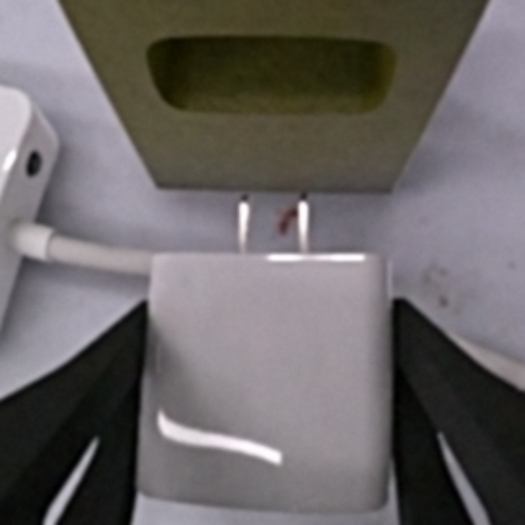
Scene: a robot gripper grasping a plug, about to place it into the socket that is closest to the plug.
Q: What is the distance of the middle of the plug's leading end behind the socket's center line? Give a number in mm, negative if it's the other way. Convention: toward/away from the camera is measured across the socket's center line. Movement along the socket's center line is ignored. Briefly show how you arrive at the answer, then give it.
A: Leading end at (275,195), socket at (271,79)
Gap along the axis ≈ 20.8 mm
Pushed straight in, it lands at (277,111)
Its miss has a component of 31.6 px away from the viewer
Scale that way ≈ 2.23 px/mm
Offset = 31.6 / 2.23 = 14.2 mm
Final answer: 14.2
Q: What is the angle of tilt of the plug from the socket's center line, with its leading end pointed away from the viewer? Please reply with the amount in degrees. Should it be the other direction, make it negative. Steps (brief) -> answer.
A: If it were straight, the plug would be seen about 70° from end-on
It's seen about 71° from end-on
Its tail end leans 71 - 70 = 1° away from the viewer, so its leading end points toward the viewer
Final answer: -1
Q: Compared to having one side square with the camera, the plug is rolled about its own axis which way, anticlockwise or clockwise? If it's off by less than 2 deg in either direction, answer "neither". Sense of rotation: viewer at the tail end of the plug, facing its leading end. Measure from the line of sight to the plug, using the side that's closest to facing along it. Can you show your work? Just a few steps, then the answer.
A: Across its leading end, its midline runs from (244,196) to (308,194)
Square to the camera, that would run from (243,194) to (308,196)
So it's rolled about 9° anticlockwise
Final answer: Anticlockwise
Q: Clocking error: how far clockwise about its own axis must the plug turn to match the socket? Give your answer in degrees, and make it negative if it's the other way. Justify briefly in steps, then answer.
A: Across its leading end, its midline runs from (244,196) to (308,194)
Matched to the socket, that would run from (243,194) to (308,196)
So it's rolled about 8° anticlockwise
Final answer: 8
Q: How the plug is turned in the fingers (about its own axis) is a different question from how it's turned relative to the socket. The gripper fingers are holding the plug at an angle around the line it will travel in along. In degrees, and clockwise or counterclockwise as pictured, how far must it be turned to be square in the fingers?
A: 9 degrees, clockwise
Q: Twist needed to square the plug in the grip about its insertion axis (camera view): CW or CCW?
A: CW
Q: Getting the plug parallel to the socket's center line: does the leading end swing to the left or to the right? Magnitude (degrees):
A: 0 deg
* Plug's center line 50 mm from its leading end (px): (267,429)
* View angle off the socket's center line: 59 deg
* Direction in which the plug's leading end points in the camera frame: [0.03, -0.90, 0.44]
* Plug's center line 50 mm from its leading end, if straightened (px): (269,430)
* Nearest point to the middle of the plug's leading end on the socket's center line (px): (268,171)
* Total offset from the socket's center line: 14.2 mm
